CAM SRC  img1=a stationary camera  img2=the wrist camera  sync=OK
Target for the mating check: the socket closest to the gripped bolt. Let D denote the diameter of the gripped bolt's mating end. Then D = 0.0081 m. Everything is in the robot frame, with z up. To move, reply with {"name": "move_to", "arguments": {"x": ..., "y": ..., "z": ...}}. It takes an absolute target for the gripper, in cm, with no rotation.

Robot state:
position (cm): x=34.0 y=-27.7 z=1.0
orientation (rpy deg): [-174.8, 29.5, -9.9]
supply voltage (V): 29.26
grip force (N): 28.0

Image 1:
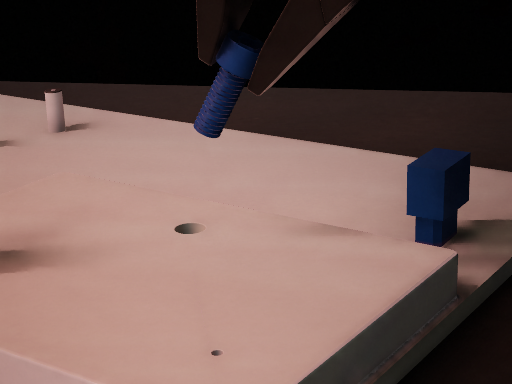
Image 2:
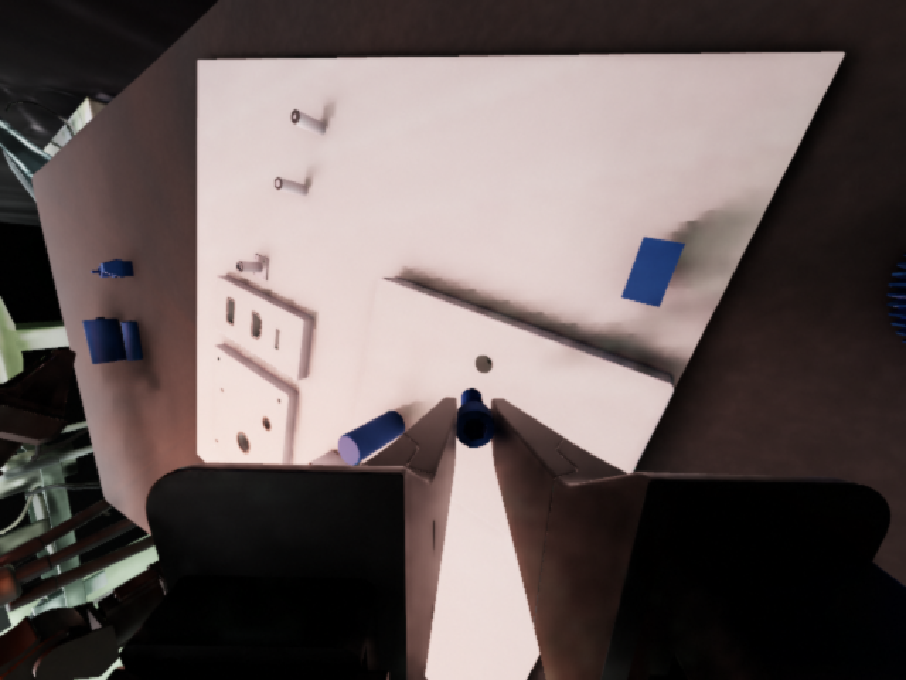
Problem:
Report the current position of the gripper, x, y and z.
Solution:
x=34.0 y=-27.7 z=1.0
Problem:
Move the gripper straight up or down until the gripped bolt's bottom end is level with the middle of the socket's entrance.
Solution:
{"name": "move_to", "arguments": {"x": 34.0, "y": -27.7, "z": -2.2}}
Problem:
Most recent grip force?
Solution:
28.0 N
